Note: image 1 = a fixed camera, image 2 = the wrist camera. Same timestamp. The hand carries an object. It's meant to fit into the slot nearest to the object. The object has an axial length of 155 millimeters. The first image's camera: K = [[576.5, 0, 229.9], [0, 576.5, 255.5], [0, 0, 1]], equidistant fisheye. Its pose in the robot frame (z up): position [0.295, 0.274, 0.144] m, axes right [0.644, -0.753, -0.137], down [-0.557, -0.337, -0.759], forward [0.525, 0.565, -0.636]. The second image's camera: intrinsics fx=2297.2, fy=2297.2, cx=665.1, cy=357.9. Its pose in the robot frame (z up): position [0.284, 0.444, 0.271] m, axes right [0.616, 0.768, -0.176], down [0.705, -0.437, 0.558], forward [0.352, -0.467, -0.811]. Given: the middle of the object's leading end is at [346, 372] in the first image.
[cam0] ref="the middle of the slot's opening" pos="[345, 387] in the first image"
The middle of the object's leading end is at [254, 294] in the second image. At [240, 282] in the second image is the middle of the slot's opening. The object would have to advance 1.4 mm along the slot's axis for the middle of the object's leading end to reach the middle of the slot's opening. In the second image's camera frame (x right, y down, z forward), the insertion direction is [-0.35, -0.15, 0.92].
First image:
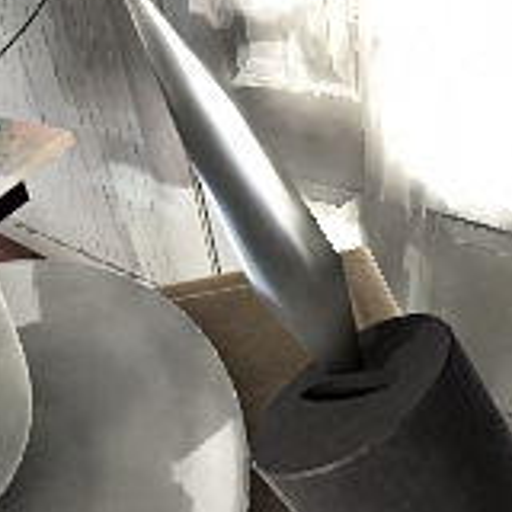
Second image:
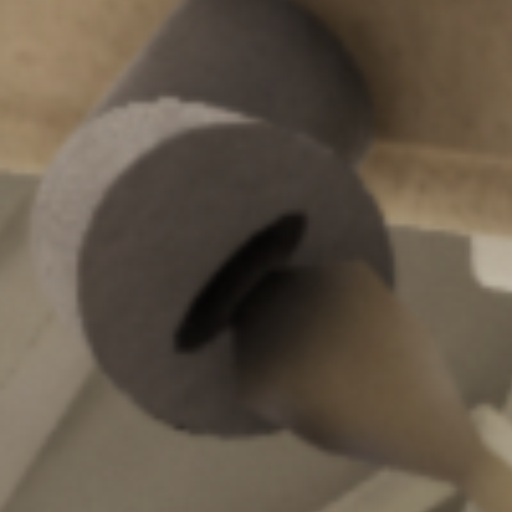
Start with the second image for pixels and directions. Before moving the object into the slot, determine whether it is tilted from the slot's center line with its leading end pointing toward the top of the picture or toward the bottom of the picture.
up
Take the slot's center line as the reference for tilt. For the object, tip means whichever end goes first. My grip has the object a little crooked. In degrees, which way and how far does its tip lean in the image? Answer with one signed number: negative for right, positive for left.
5°
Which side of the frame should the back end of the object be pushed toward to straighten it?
Left
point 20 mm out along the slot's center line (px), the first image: [264, 274]
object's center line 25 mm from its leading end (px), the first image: [260, 216]
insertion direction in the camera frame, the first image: [0.59, 0.80, 0.13]
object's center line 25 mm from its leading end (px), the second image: [328, 353]
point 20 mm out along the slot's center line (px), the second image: [278, 306]
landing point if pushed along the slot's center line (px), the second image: [252, 292]
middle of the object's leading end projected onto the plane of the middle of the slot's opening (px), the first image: [351, 379]
